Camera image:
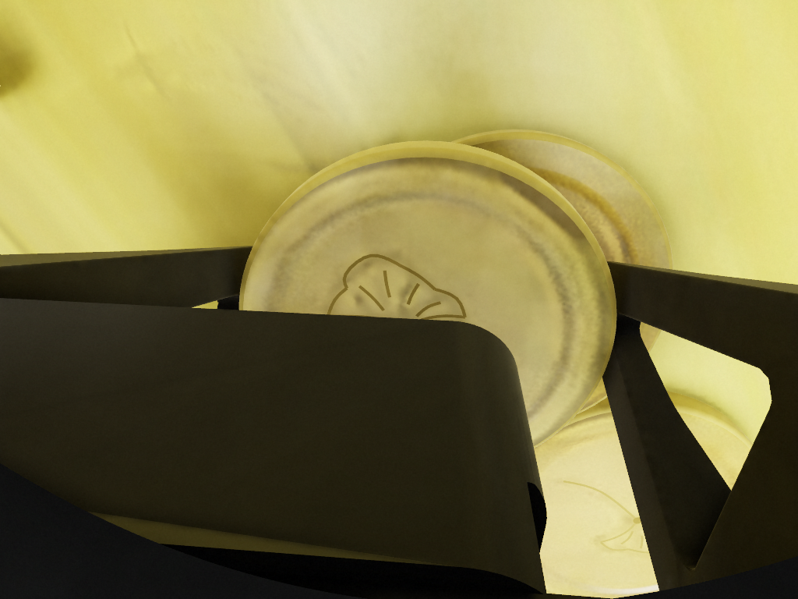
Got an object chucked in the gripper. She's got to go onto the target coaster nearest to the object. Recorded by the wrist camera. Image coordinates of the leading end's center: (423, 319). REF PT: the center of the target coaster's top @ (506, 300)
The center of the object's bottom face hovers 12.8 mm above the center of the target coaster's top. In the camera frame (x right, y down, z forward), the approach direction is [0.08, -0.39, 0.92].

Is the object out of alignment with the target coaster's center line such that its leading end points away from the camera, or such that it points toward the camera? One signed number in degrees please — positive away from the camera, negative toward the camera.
-5
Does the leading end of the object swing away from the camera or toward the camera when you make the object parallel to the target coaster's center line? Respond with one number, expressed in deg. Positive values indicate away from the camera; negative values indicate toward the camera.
5
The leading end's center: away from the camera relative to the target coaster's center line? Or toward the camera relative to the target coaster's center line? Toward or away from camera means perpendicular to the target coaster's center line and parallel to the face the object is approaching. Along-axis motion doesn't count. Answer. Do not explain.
Toward
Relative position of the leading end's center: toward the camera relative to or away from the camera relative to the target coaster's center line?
Toward
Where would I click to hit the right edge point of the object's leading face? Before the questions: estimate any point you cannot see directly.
(605, 303)
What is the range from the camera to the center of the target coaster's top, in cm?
13.1 cm
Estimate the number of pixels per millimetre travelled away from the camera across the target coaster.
3.7
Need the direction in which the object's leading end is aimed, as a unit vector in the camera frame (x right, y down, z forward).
[0.07, -0.47, 0.88]
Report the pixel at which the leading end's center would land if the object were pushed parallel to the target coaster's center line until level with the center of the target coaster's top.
(425, 297)
